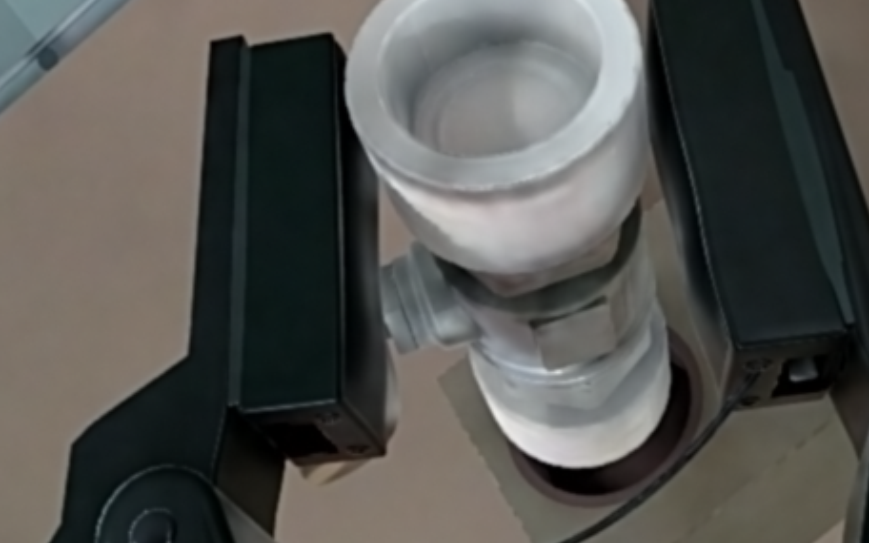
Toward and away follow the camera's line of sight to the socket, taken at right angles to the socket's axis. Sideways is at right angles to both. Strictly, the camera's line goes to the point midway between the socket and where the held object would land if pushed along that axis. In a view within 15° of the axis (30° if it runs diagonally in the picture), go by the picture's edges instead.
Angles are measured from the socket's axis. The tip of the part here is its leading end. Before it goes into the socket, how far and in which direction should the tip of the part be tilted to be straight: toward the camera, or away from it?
17° toward the camera

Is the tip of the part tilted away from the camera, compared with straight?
Yes

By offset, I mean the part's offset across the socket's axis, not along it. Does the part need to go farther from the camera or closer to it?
Farther from the camera, by 0.7 mm.

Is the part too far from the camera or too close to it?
Too close to the camera, by 0.7 mm.

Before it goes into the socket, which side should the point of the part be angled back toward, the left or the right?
It should be angled back toward the right.
